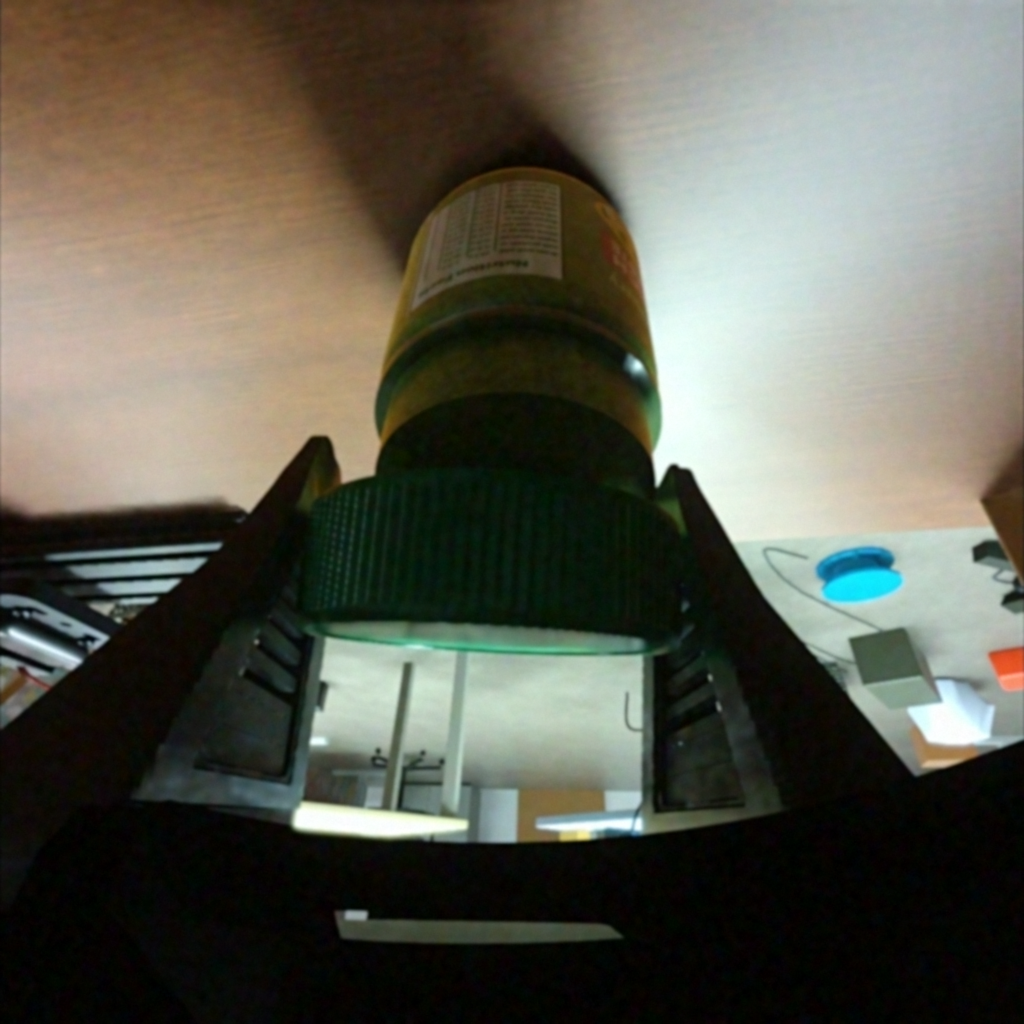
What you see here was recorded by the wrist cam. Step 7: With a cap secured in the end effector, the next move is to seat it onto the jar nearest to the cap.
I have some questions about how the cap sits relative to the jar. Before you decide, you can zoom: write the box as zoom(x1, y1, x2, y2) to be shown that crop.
zoom(210, 160, 740, 690)
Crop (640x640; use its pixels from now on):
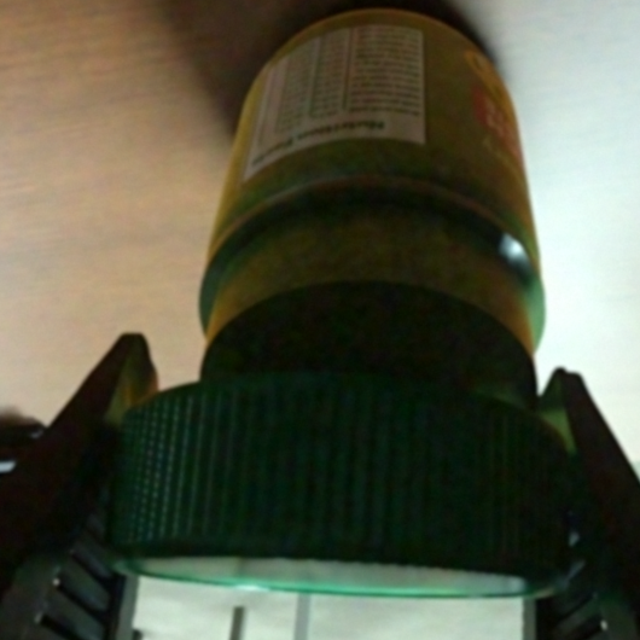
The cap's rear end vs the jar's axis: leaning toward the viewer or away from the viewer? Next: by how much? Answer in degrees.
17° away
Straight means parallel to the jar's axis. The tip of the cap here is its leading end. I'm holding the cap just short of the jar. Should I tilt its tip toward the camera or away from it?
Away from the camera.
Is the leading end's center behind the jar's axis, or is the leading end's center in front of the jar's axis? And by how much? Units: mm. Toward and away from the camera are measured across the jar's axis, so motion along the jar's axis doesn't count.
7.0 mm in front
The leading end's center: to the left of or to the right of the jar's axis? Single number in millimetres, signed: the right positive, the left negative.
-3.4
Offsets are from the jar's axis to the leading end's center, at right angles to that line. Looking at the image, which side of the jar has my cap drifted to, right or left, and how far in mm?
Left, 3.4 mm
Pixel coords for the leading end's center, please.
(345, 452)
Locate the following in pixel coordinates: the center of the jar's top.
(368, 406)
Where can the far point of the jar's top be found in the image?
(361, 488)
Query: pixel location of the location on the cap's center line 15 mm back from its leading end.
(339, 548)
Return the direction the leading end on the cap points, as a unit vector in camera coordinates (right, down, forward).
[0.05, -0.95, 0.30]
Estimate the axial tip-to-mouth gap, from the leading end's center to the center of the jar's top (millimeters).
14.3
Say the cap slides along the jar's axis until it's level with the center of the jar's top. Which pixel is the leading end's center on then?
(350, 381)
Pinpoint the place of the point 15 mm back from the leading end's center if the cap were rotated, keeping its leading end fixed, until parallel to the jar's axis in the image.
(339, 540)
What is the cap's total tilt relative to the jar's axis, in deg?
17
